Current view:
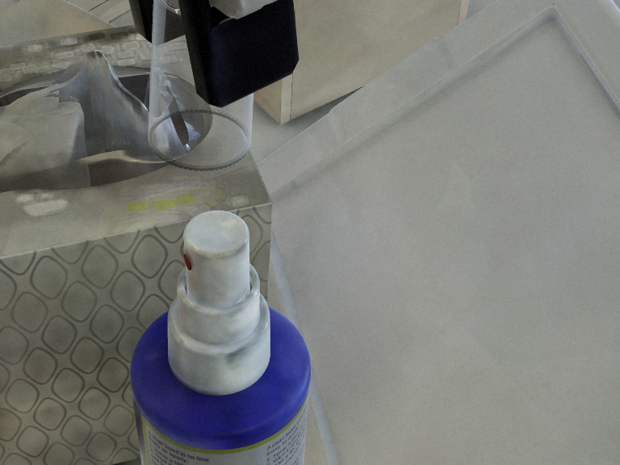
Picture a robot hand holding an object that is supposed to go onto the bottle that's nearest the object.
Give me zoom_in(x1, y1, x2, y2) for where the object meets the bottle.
zoom_in(80, 60, 310, 290)
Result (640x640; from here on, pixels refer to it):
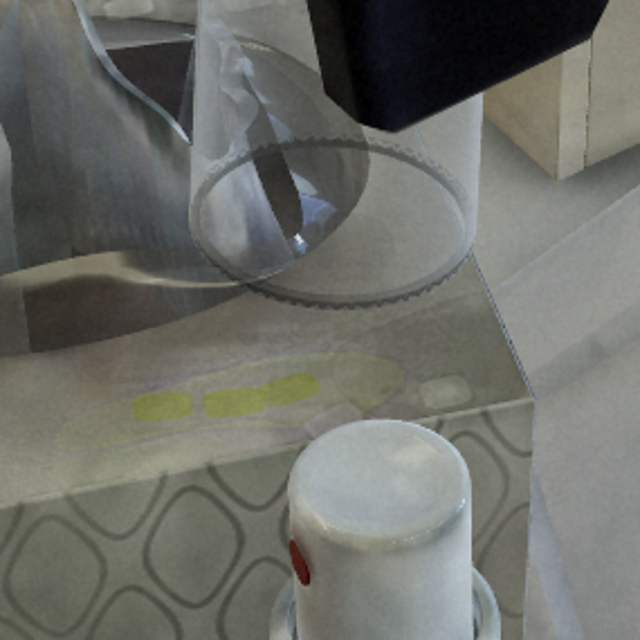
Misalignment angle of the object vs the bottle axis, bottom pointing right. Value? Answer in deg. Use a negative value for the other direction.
-4
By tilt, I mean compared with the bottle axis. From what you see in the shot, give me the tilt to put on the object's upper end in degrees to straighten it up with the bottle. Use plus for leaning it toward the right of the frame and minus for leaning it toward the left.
-4°
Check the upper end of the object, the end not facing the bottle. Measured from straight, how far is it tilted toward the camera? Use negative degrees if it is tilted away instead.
-5°
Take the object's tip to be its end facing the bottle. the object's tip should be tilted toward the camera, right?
no
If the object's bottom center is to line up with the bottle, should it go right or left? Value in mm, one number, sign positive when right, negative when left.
+3
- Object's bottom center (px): (333, 222)
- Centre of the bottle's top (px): (379, 477)
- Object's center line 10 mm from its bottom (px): (338, 119)
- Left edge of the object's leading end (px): (189, 218)
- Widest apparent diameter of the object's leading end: 287 px
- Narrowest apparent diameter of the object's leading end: 169 px
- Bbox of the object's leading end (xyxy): [189, 141, 476, 310]
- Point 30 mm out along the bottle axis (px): (370, 218)
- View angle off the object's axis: 54°
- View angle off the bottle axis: 44°
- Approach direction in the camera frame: [-0.04, 0.70, 0.72]
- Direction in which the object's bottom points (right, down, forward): [-0.10, 0.75, 0.65]
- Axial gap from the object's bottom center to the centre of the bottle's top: 30 mm
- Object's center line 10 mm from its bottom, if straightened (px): (329, 125)
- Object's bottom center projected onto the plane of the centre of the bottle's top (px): (345, 477)
